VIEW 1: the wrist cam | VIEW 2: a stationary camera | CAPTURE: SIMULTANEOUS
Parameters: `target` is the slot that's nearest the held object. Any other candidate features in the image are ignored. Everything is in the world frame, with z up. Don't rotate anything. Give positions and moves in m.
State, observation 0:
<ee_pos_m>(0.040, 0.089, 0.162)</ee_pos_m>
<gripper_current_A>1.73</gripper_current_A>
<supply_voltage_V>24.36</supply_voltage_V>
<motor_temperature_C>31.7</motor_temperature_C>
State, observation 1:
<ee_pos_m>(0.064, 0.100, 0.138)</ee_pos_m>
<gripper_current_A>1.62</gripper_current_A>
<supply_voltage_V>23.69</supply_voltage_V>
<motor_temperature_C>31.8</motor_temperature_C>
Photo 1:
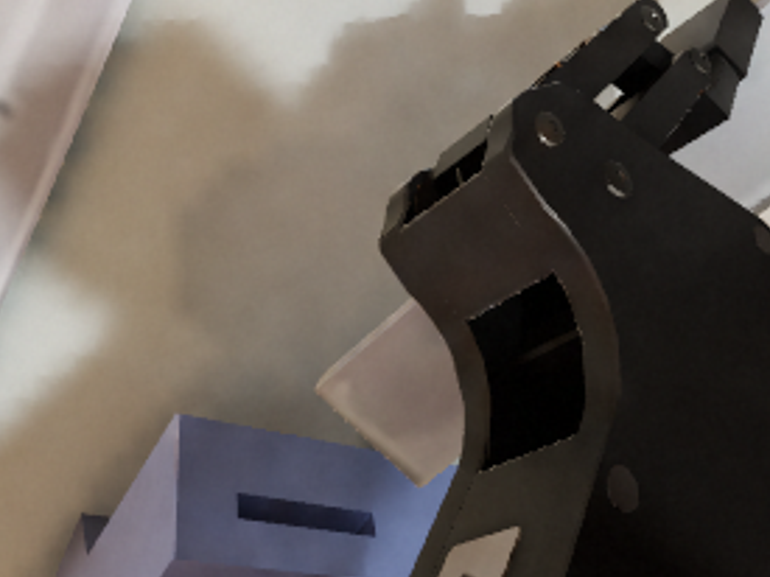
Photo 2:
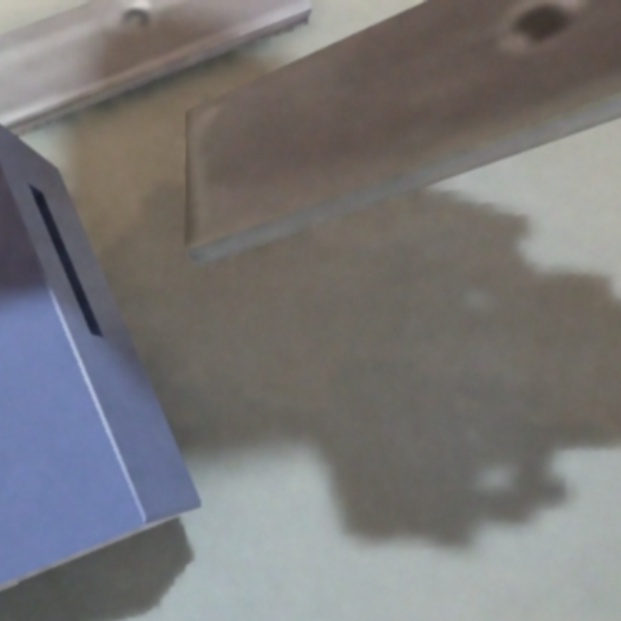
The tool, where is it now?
(0.064, 0.100, 0.138)

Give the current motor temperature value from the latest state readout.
31.8 C

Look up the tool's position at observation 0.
(0.040, 0.089, 0.162)
